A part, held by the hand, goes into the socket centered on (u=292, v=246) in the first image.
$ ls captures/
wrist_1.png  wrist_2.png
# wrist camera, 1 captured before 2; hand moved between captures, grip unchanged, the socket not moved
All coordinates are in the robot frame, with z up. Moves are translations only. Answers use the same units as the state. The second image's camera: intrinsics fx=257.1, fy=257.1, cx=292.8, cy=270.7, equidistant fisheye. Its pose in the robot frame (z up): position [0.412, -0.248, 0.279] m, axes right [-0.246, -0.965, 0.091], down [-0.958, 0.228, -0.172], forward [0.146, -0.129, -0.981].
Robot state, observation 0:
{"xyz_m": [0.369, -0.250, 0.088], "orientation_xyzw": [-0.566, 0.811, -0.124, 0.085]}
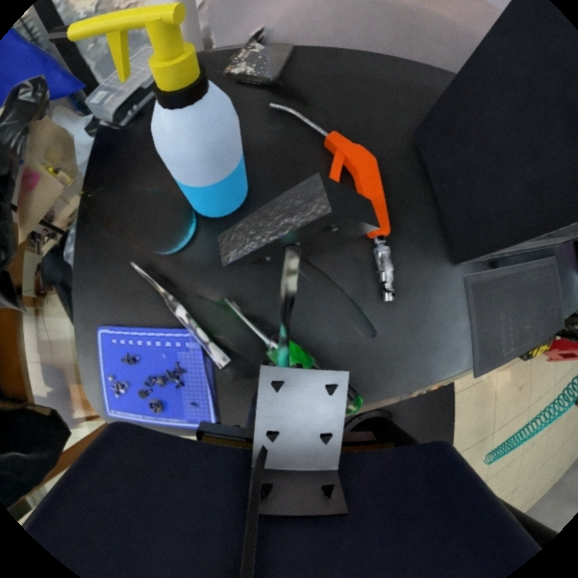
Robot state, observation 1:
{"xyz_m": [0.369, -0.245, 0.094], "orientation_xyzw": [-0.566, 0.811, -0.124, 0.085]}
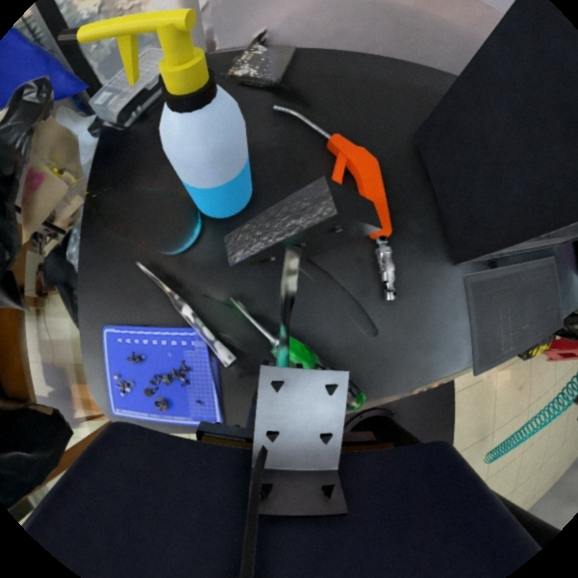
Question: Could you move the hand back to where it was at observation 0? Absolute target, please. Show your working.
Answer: Now at [0.369, -0.245, 0.094]
Move by [0.000, -0.005, -0.006]
x: 0.369 + 0.000 = 0.369
y: -0.245 - 0.005 = -0.250
z: 0.094 - 0.006 = 0.088
Answer: [0.369, -0.250, 0.088]
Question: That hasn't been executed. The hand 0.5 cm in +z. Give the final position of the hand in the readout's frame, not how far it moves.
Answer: [0.369, -0.245, 0.099]
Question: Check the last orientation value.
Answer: [-0.566, 0.811, -0.124, 0.085]
